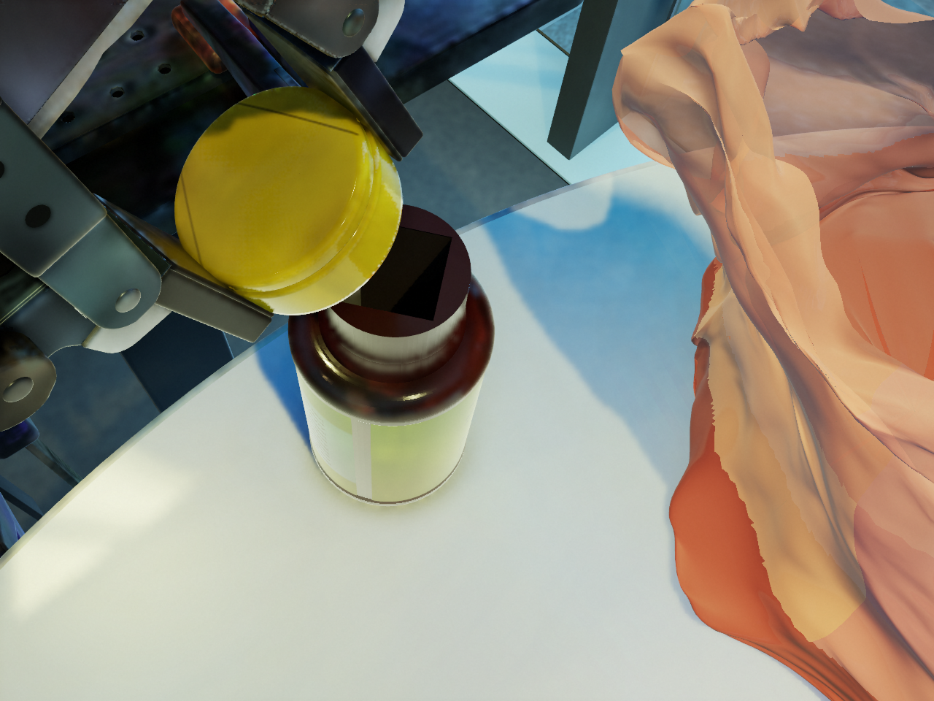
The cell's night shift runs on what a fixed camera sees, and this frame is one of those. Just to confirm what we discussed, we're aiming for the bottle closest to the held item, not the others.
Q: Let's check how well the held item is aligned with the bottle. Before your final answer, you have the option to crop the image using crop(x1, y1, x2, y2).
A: crop(120, 40, 650, 570)
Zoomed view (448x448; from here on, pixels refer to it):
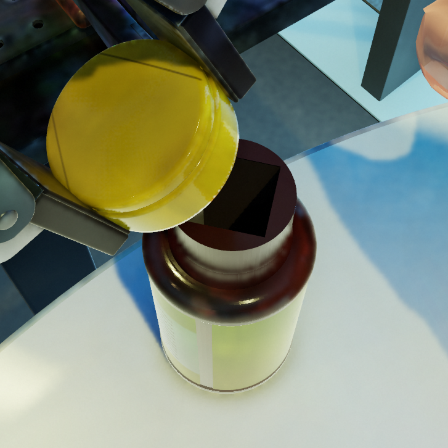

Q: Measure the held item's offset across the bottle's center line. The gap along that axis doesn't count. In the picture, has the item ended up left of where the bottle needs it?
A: Yes

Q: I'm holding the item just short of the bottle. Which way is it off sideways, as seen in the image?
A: Left.

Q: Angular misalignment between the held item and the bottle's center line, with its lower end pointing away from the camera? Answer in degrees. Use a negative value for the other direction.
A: 6

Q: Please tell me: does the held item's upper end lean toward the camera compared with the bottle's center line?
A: yes

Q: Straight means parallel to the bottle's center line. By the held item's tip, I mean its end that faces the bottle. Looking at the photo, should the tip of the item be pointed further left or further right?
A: It should be pointed further left.

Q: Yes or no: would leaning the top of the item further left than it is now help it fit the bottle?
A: no

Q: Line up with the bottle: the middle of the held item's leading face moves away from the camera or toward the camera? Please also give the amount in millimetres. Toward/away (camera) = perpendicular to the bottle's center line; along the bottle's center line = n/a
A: toward, 3.1 mm

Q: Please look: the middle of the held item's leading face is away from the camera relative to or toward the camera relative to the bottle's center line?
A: away
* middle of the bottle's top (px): x=232, y=192
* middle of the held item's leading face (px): x=159, y=150
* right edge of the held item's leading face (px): x=238, y=130
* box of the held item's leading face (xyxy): [85, 72, 238, 232]
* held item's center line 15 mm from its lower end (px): x=124, y=121
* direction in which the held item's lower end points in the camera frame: [0.32, 0.28, 0.90]
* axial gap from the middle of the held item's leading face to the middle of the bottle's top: 15.3 mm
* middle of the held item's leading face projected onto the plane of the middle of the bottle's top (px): x=163, y=184
